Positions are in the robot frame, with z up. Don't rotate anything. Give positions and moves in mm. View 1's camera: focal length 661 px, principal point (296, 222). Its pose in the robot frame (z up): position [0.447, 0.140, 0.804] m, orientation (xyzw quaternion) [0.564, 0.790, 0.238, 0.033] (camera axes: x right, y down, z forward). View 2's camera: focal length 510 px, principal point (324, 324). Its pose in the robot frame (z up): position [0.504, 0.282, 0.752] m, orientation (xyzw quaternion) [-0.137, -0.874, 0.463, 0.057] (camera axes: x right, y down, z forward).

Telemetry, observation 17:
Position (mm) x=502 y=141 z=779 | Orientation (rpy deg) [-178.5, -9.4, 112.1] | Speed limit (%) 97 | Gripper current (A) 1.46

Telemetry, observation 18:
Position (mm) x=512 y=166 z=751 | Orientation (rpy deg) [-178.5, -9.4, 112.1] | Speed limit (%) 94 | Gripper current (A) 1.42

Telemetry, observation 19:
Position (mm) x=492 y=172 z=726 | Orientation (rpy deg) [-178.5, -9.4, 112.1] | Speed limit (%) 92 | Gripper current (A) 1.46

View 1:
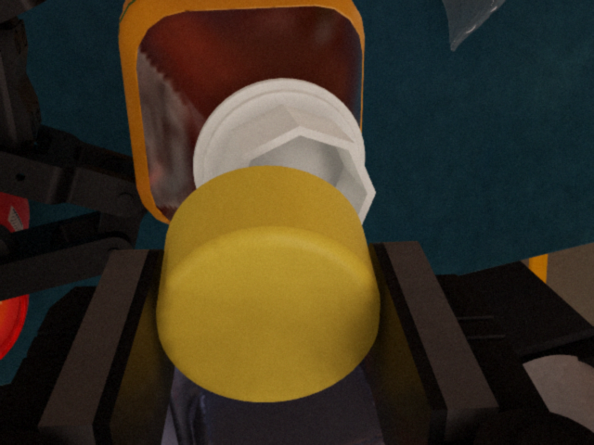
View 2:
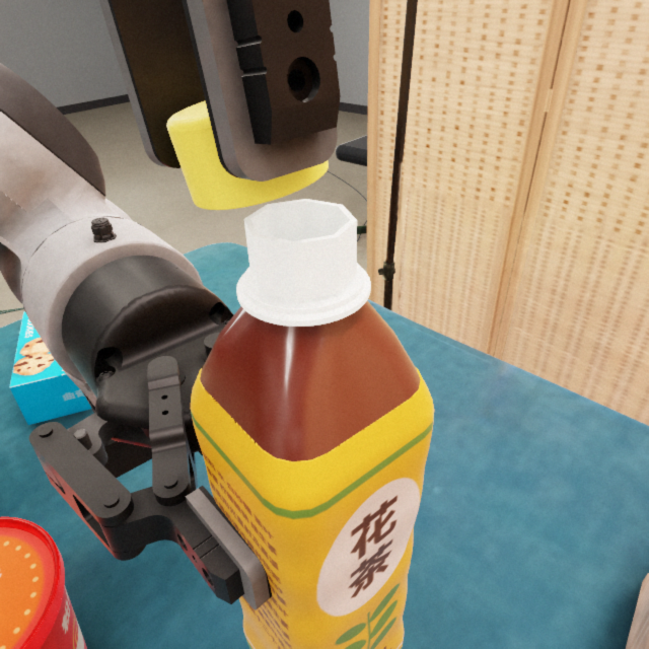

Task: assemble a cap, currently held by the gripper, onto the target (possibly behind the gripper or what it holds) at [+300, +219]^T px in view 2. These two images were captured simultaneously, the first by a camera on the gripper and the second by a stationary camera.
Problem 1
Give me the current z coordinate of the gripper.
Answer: 726 mm
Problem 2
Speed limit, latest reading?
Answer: 92%
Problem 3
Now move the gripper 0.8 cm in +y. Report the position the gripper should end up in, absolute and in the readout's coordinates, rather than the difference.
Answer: x=492 y=180 z=726
